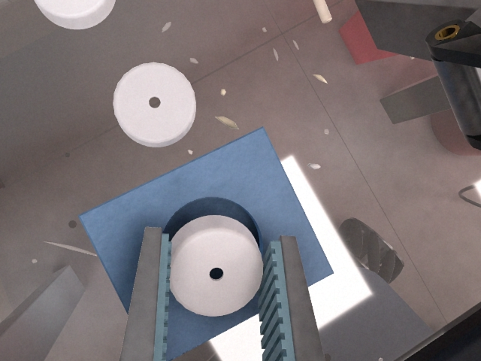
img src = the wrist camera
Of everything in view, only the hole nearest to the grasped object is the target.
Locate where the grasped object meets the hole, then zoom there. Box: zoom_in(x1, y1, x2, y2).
zoom_in(70, 120, 280, 330)
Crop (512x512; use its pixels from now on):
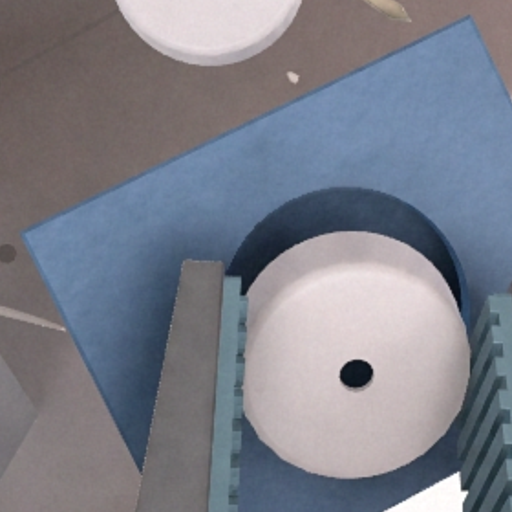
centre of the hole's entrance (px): [346, 312]
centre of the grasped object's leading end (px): [348, 339]
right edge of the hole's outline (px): [470, 311]
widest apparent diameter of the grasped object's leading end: 228 px
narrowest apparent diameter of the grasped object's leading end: 210 px
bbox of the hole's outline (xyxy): [219, 186, 470, 439]
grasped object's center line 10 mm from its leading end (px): [355, 370]
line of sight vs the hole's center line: 8 degrees
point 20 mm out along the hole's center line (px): [357, 332]
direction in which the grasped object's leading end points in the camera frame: [-0.14, -0.23, 0.96]
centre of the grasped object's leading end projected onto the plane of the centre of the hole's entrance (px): [345, 334]
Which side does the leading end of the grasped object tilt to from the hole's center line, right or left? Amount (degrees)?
left, 1 degree
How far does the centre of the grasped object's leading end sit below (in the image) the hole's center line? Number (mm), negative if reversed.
2.9
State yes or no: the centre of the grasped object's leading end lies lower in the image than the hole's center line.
yes
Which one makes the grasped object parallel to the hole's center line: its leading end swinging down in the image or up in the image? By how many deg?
down, 14 degrees
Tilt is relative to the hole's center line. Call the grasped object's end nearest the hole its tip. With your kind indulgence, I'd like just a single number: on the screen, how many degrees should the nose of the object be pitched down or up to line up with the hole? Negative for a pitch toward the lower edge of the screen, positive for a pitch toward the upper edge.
-14°
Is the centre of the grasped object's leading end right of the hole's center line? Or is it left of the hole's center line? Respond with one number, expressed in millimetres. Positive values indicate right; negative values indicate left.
-0.1
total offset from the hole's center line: 2.9 mm
